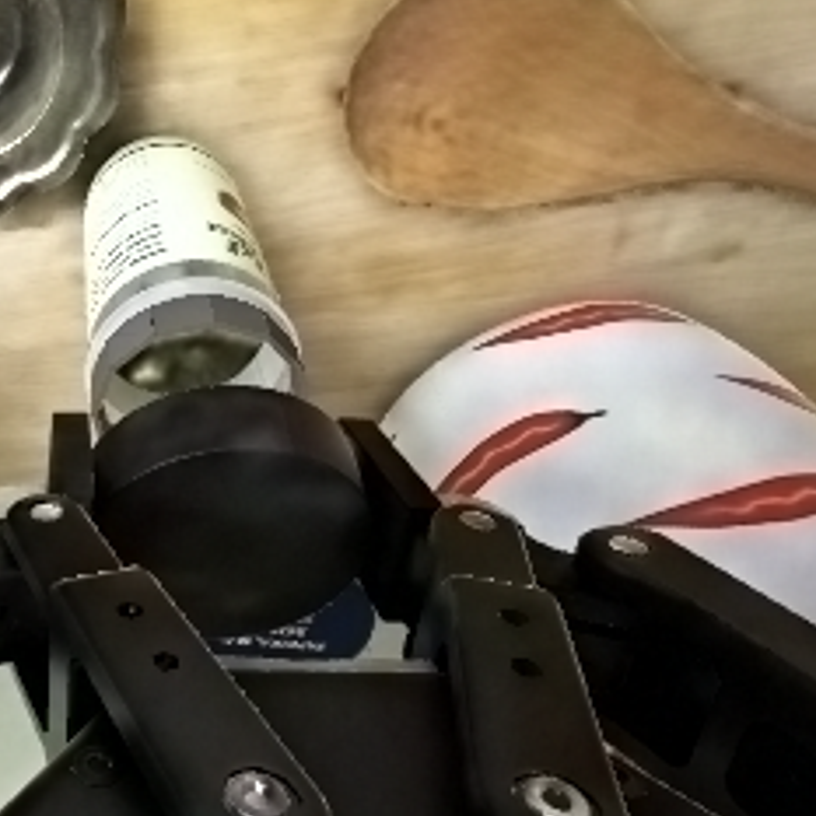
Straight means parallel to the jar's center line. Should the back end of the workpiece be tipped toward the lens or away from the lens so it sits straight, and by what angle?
Toward the lens, 4.4°
